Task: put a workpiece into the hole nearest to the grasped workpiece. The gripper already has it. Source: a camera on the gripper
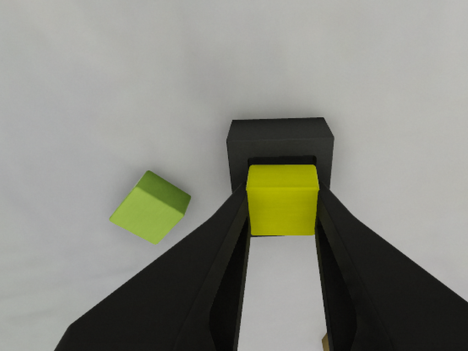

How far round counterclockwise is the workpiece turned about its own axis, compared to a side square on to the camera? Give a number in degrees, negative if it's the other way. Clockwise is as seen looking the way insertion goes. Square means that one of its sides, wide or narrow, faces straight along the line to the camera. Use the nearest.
0
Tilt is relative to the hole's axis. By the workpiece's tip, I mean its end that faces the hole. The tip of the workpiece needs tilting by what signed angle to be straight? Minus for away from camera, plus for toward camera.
-7°
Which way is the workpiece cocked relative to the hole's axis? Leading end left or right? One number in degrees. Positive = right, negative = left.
4
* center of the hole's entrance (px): (282, 185)
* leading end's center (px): (282, 188)
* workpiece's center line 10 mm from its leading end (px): (282, 205)
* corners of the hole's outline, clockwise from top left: (247, 157), (316, 155), (313, 209), (251, 212)
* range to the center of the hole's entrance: 12.5 cm
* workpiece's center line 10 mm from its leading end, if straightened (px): (284, 202)
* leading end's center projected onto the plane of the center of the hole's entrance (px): (282, 185)
